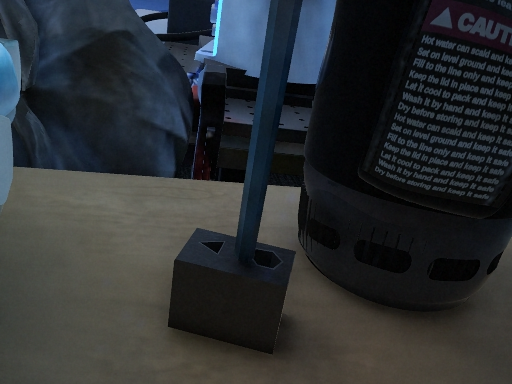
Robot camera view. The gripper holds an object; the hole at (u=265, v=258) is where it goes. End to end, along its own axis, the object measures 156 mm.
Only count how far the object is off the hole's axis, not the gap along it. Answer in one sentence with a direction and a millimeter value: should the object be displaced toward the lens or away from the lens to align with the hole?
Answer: It should be displaced 3.0 mm away from the lens.
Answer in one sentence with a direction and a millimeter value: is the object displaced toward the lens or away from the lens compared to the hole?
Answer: It is displaced 3.0 mm toward the lens.
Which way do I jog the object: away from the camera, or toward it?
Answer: away
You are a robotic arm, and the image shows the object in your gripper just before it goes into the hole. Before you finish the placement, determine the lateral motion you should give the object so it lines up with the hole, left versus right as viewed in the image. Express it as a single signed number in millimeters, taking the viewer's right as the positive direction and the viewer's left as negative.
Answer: +7.8 mm
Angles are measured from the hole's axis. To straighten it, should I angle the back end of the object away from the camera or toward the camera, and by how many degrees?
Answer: Away from the camera, 13 degrees
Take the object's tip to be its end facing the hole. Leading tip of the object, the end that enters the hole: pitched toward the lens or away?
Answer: Away
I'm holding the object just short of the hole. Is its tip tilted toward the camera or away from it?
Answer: Away from the camera.
